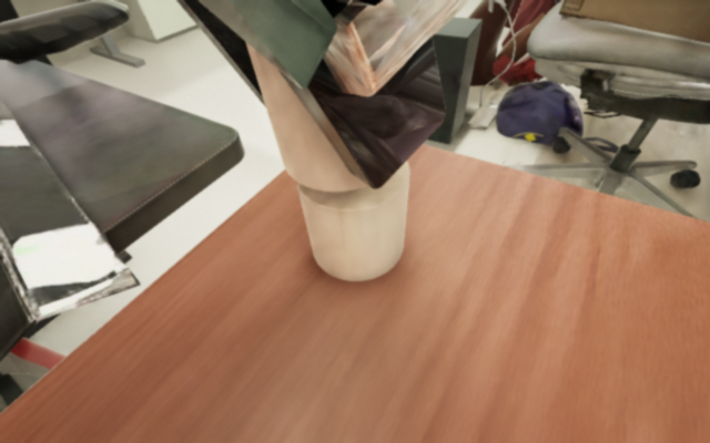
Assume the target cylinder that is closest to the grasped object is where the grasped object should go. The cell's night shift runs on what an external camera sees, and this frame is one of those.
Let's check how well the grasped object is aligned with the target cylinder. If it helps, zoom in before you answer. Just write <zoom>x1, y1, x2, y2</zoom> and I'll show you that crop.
<zoom>220, 80, 430, 290</zoom>
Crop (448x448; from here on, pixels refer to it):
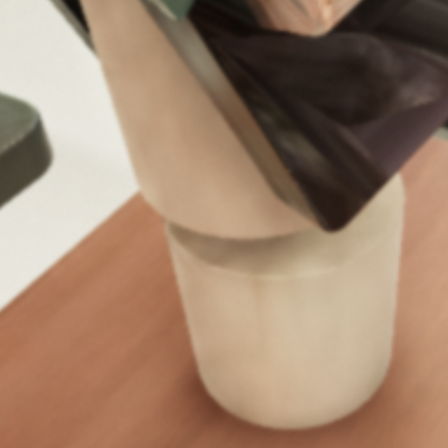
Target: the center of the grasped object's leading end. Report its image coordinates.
x=260, y=152
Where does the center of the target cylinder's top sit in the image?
x=281, y=190
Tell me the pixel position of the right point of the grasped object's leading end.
x=384, y=137
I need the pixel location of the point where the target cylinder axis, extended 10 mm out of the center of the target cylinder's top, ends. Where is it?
x=275, y=117
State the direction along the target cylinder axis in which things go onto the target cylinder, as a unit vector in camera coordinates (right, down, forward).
[0.07, 0.68, 0.73]
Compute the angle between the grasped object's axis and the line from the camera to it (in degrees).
53°
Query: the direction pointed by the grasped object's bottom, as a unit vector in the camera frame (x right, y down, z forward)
[0.09, 0.64, 0.76]
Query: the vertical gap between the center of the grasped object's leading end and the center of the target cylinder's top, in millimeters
4.3 mm
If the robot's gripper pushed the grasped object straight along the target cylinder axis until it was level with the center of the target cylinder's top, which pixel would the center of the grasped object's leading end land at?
x=263, y=183
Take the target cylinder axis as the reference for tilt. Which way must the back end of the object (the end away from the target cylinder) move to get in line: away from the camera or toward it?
Away from the camera
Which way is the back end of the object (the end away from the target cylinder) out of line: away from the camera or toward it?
Toward it
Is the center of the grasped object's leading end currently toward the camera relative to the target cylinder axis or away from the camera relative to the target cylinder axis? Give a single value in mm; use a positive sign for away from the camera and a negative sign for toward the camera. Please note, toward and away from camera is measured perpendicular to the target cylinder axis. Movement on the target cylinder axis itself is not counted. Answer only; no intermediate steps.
1.9
